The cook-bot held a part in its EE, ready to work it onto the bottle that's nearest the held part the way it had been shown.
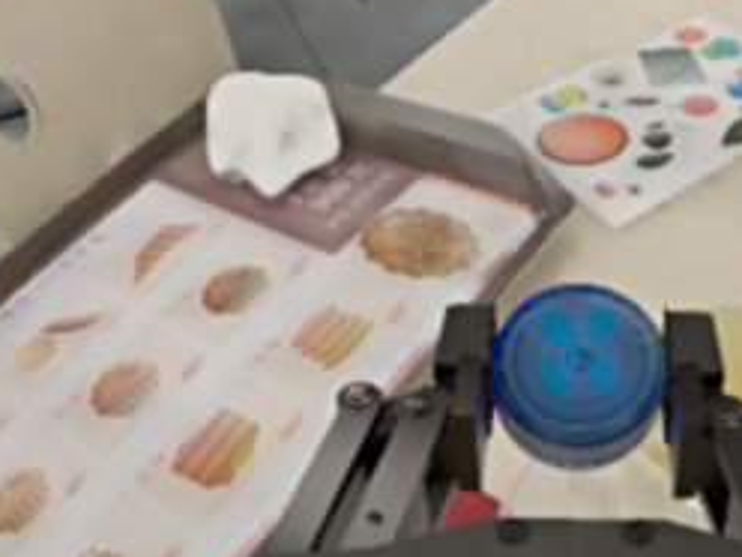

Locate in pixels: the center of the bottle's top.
[629, 437]
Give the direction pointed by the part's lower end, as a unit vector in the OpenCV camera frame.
[-0.04, 0.51, 0.86]
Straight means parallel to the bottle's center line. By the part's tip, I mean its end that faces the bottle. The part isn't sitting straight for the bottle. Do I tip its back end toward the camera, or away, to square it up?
Away
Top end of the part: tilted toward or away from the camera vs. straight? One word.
toward
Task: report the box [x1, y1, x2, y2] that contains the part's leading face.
[494, 316, 659, 471]
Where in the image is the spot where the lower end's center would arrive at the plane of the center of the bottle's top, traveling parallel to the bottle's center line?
[580, 430]
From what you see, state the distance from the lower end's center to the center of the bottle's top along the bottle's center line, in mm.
12.3
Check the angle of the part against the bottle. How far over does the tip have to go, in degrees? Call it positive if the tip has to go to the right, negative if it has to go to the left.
+4°
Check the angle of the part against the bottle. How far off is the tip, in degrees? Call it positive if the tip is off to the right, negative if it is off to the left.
-4°
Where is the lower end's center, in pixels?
[577, 391]
